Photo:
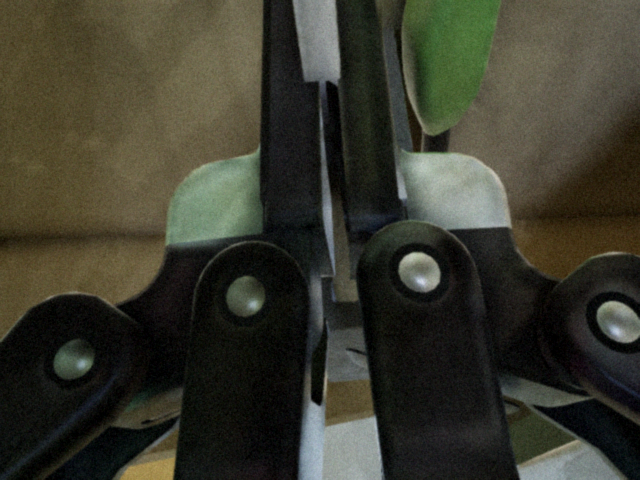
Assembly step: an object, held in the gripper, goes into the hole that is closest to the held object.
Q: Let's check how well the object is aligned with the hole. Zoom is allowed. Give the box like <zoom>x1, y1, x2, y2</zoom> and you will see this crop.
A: <zoom>270, 220, 430, 380</zoom>
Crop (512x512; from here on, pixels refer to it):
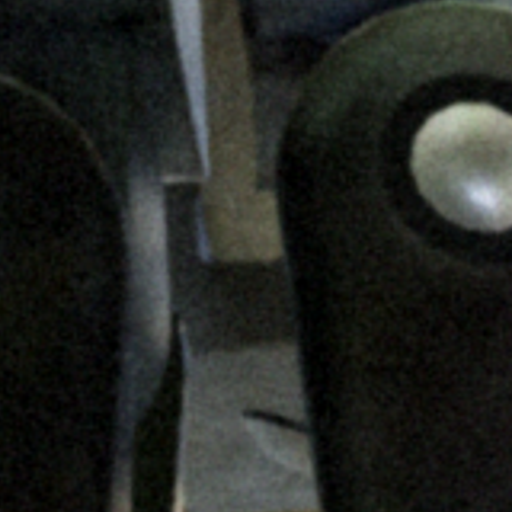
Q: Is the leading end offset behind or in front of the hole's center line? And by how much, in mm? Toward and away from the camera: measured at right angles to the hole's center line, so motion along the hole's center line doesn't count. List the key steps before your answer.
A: Leading end at (247, 252), hole at (256, 220)
Gap along the axis ≈ 3.0 mm
Pushed straight in, it lands at (250, 270)
Its miss has a component of 48.4 px toward the viewer
Scale that way ≈ 14.25 px/mm
Offset = 48.4 / 14.25 = 3.4 mm
Answer: in front, 3.4 mm
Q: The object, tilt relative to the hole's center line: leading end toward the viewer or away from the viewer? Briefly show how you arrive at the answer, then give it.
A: If it were straight, the object would be seen about 23° from end-on
It's seen about 30° from end-on
Its rear end leans 30 - 23 = 7° away from the viewer, so its leading end points toward the viewer
Answer: toward
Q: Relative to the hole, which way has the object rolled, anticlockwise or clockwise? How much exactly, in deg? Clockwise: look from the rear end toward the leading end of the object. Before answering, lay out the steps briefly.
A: Across its leading end, its midline runs from (210, 253) to (284, 252)
Matched to the hole, that would run from (210, 255) to (284, 250)
So it's rolled about 5° clockwise
Answer: clockwise, 5 degrees
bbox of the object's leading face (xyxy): [210, 243, 284, 261]
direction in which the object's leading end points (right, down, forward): [0.09, 0.59, 0.80]
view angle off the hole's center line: 24 degrees
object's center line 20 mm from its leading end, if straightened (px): (219, 109)
